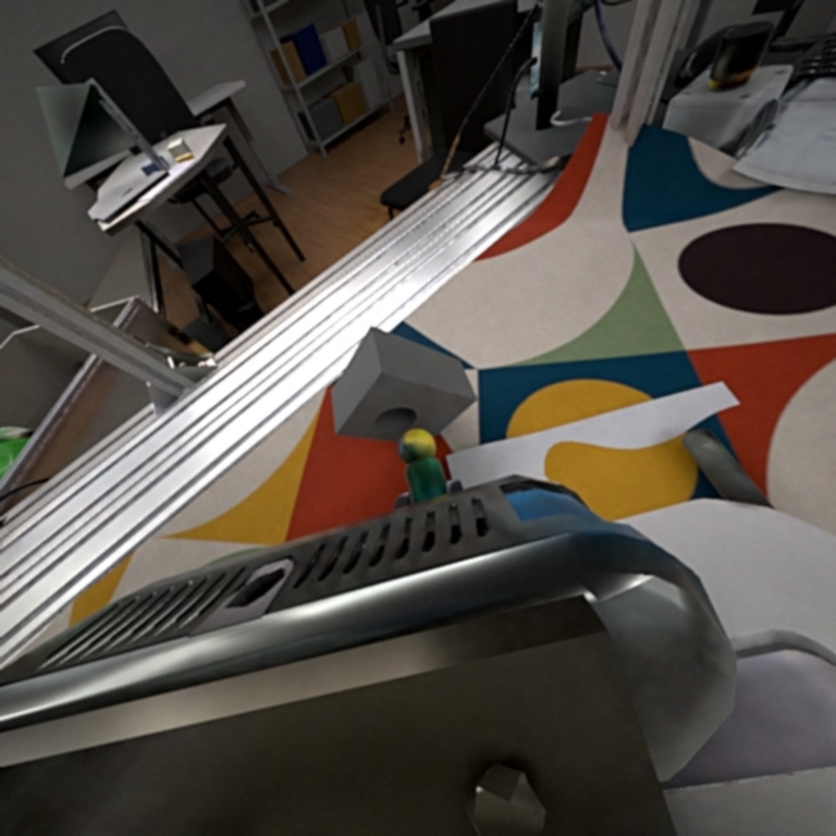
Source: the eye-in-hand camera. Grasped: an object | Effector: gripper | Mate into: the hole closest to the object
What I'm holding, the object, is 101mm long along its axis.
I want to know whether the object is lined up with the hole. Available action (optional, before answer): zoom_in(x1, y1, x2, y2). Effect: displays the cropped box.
zoom_in(310, 350, 480, 520)
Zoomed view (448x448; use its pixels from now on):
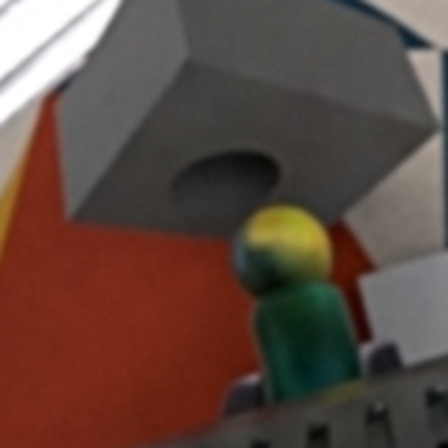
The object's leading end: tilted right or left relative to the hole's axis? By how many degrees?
2 degrees left
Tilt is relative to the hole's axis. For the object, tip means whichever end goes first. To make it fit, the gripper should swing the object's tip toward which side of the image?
Right
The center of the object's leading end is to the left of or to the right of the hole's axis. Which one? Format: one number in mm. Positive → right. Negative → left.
9.1
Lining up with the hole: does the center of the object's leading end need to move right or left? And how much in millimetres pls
9.1 mm left
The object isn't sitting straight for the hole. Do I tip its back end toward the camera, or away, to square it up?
Toward
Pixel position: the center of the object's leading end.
x=267, y=210
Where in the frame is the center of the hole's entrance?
x=225, y=184
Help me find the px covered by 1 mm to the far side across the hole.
2.0
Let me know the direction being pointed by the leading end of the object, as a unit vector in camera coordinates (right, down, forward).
[-0.28, -0.91, 0.31]
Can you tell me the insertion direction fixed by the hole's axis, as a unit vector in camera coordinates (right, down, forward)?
[-0.24, -0.81, 0.53]
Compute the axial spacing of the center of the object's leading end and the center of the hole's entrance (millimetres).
11.3
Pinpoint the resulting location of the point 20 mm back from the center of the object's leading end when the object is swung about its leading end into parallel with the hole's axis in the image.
x=285, y=277
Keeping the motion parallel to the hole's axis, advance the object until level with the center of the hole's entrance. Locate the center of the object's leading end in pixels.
x=257, y=176
